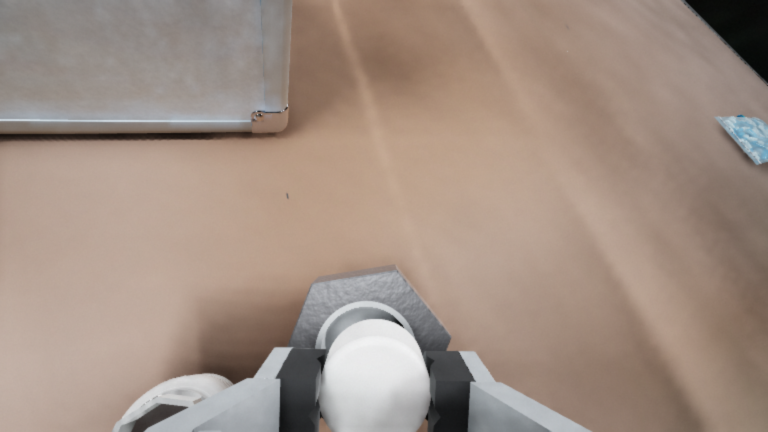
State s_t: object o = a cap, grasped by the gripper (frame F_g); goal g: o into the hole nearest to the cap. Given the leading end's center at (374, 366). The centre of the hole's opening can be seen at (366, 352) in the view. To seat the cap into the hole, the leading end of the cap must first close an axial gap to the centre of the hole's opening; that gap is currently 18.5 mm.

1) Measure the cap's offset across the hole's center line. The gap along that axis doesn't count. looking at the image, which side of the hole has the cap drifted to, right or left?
right
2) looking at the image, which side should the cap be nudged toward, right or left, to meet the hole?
left
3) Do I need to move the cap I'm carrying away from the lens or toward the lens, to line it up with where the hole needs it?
I need to move it away from the lens.
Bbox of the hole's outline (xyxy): [320, 306, 410, 397]
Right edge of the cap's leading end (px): (423, 369)
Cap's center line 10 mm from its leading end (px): (374, 386)
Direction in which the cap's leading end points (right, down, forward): [-0.03, -0.01, 1.00]
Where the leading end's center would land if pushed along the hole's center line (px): (375, 341)
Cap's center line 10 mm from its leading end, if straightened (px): (374, 385)
